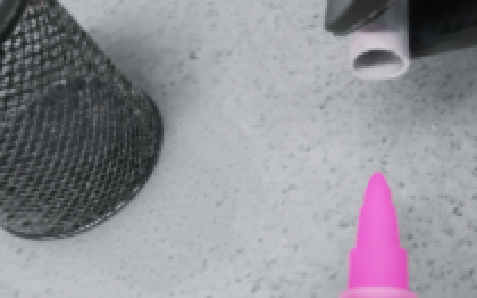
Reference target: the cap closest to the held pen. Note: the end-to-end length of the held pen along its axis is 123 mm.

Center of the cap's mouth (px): (378, 64)
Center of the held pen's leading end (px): (377, 172)
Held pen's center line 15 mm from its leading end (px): (377, 241)
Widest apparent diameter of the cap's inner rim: 50 px
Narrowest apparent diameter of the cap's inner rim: 29 px
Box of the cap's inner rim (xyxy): [353, 49, 403, 78]
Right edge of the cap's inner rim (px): (403, 64)
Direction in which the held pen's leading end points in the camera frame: [0.01, -0.88, 0.47]
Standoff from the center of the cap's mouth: 30.0 mm
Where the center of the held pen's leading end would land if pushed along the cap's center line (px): (377, 57)
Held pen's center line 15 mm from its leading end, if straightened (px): (378, 242)
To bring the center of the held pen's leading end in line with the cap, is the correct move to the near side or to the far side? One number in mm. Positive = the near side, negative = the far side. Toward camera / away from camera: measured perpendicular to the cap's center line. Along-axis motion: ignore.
-3.2
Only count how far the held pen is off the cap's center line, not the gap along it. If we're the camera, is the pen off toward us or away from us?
toward us
